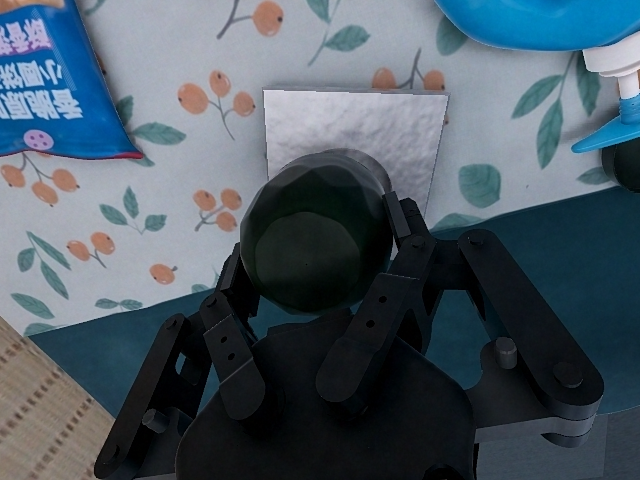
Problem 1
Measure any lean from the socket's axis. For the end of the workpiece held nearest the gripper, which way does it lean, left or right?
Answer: left

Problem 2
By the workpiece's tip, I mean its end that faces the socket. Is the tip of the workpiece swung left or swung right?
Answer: It's swung right.

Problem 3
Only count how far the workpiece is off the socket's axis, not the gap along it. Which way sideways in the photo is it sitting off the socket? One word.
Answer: left

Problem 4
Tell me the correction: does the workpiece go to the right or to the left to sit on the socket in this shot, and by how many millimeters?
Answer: To the right, 11 millimeters

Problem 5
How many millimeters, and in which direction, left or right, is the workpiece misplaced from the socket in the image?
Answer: 11 mm, left

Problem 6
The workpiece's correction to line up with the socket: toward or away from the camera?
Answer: Away

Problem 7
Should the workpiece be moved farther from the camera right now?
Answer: Yes

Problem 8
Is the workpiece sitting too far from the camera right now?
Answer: No

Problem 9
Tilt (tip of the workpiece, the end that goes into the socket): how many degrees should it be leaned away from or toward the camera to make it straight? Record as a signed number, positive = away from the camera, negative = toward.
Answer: -10°

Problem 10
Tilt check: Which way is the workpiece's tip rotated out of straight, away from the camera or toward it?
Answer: The tip is rotated 10° away from the camera.

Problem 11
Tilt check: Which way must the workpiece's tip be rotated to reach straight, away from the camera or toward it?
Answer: The tip must be rotated 10° toward the camera.
